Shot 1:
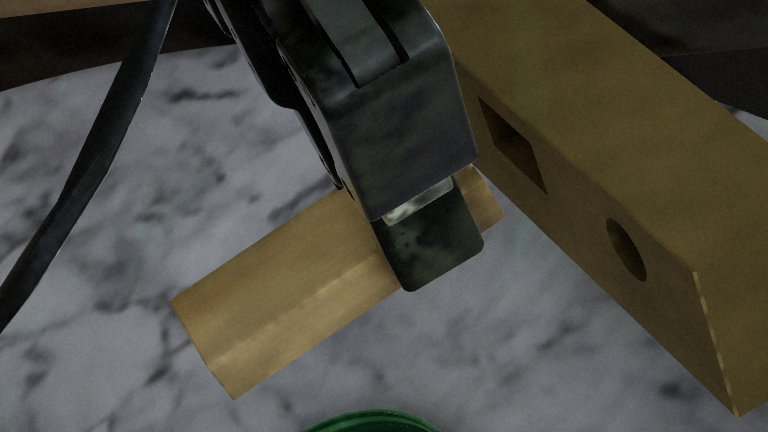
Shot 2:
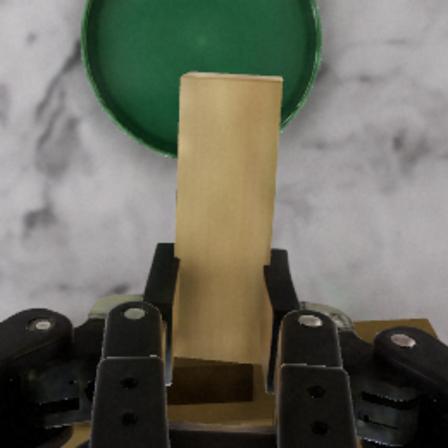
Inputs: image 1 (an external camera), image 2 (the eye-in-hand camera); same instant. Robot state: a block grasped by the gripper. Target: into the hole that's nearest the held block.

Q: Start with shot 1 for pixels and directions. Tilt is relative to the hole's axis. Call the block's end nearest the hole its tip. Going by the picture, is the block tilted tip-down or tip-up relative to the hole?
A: tip-up
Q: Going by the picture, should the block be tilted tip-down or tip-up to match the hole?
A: tip-down
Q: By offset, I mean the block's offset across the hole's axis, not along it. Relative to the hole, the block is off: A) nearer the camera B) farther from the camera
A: B
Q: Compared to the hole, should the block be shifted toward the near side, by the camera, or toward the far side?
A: Toward the near side, 4 mm.
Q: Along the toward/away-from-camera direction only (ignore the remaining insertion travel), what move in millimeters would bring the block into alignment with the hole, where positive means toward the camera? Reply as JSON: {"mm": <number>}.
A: {"mm": 4}
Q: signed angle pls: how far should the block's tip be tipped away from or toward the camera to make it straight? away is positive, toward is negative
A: +9°
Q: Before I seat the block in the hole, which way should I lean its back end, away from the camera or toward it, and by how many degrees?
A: Toward the camera, by 9 degrees.
